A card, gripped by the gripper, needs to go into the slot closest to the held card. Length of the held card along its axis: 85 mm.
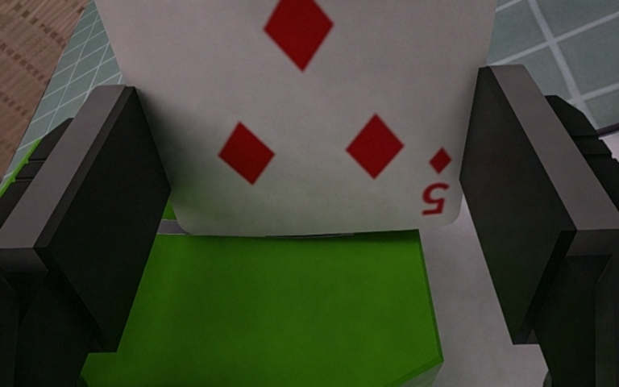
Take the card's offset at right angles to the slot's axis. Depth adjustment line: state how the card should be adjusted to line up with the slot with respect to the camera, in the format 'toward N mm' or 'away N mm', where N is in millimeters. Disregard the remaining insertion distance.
away 4.5 mm
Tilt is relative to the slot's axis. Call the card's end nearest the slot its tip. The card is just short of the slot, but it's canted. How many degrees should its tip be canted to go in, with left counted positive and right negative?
+8°
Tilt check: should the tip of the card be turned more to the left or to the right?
left
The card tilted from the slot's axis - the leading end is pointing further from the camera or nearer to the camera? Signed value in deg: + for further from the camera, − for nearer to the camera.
-2
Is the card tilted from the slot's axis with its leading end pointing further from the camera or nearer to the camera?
Nearer
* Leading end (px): [317, 232]
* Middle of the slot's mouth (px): [203, 228]
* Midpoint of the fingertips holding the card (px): [309, 133]
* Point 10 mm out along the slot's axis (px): [199, 193]
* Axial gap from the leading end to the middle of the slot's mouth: 3.4 mm
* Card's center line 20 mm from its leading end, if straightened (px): [325, 153]
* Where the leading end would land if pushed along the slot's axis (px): [315, 243]
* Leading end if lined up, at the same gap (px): [202, 217]
